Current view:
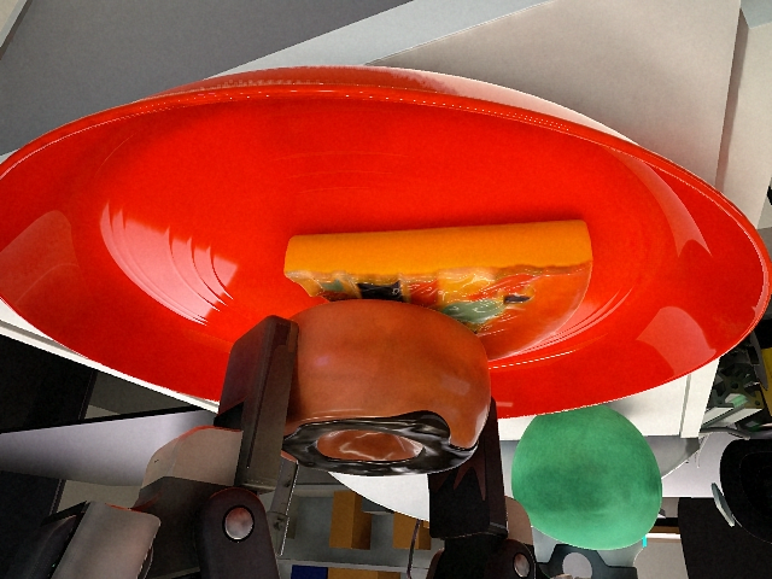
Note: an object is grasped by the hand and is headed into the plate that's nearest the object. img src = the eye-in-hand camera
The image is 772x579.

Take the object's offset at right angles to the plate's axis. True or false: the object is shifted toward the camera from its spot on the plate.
True
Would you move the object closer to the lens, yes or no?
No
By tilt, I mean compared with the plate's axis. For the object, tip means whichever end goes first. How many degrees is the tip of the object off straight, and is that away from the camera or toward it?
6°, away from the camera
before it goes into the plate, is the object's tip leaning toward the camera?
no
